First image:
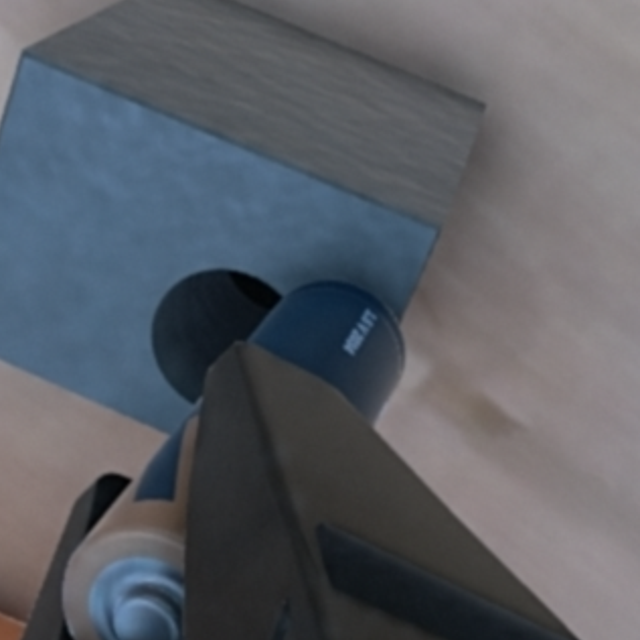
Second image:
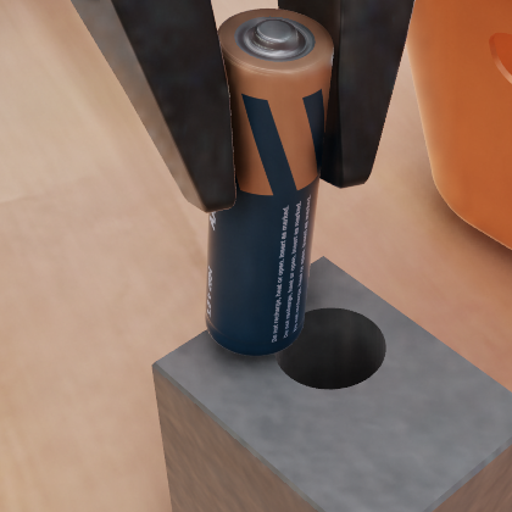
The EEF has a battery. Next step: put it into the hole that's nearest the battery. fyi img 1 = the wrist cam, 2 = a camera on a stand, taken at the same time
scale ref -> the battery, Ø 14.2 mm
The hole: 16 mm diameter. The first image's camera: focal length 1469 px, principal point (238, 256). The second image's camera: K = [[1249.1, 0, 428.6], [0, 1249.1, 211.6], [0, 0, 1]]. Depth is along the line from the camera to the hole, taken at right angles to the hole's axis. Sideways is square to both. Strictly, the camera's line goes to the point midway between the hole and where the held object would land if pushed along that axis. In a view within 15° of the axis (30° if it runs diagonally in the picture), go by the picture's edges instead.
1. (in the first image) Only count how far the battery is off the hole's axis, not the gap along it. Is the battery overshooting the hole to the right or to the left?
right

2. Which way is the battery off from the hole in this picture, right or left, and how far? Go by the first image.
Right, 9.7 mm

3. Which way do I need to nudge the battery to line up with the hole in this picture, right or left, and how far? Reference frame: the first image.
Left, 9.7 mm

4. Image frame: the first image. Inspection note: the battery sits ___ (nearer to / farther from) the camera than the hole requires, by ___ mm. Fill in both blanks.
Nearer to, 6.5 mm

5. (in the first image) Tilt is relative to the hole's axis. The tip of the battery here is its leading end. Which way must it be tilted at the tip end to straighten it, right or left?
left

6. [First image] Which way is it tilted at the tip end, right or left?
right

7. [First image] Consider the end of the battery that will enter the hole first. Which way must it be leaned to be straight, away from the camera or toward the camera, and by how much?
Away from the camera, 4°

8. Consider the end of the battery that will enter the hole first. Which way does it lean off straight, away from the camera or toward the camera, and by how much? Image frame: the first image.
Toward the camera, 4°

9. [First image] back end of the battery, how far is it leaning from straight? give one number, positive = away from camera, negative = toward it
+4°
